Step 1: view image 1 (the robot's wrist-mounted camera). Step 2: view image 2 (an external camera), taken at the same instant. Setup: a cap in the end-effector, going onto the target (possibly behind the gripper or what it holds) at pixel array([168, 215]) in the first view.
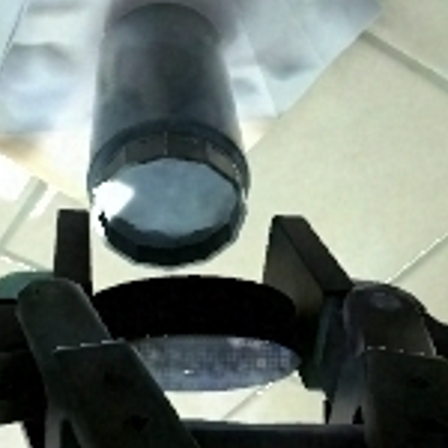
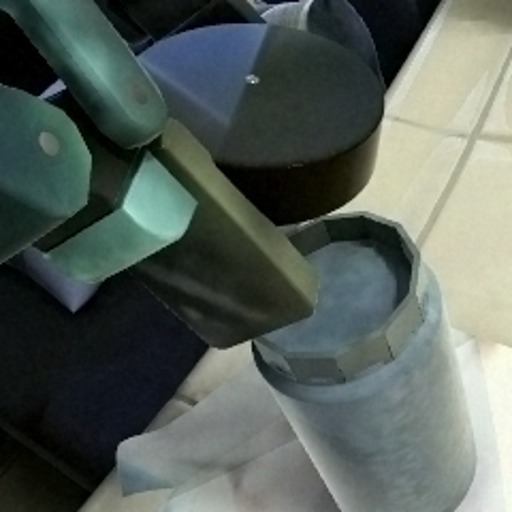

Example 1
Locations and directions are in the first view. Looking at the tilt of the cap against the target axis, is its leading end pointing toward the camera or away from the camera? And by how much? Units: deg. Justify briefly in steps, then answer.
If it were straight, the cap would be seen about 47° from end-on
It's seen about 72° from end-on
Its rear end leans 72 - 47 = 25° away from the camera, so its leading end points toward the camera
Answer: toward, 25 degrees
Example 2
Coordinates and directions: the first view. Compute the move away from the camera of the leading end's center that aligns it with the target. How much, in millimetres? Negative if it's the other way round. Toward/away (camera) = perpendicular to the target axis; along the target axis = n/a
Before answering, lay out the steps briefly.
The first view: leading end at (185, 312), target at (168, 215)
The second view: leading end at (250, 141), target at (328, 279)
Let g be the gap along the axis, d the offset away from the first view's camera, and s the offset to the right in the first view
s ≈ 2.3 mm
In the first view it looks 20.4 mm out along the axis: 0.64 g + 0.77 d - 0.01 s = 20.4
In the second view it looks 26.8 mm out along the axis: 0.71 g - 0.15 d + 0.69 s = 26.8
Solving: g = 35.0 mm, d = -2.5 mm
Answer: +2.5
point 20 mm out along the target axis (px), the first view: (172, 271)
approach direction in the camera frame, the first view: [0.08, -0.63, 0.77]
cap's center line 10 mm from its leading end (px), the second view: (251, 92)
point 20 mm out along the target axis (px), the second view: (295, 207)
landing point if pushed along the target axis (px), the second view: (315, 274)
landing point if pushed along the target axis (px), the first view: (177, 207)
